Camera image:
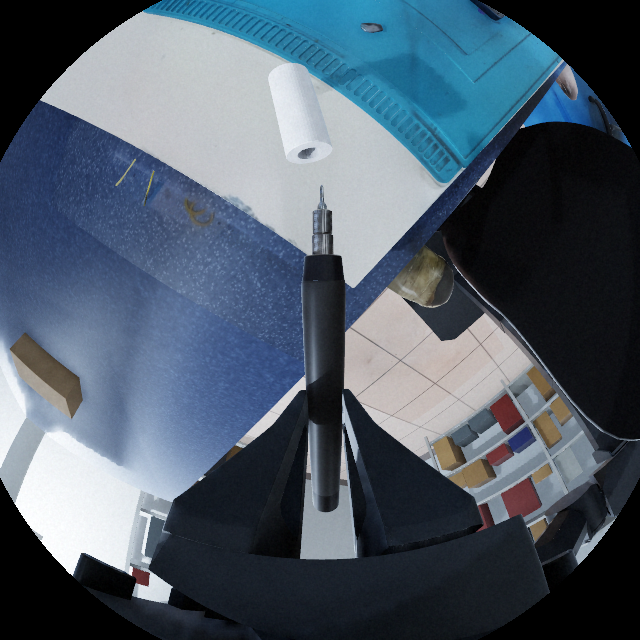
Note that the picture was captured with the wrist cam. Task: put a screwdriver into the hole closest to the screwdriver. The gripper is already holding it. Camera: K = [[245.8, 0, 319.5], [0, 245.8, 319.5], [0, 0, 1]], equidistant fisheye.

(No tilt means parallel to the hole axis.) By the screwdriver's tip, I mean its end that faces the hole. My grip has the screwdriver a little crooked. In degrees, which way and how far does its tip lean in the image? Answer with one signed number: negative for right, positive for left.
-11°
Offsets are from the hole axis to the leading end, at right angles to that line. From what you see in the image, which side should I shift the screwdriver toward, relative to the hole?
The left
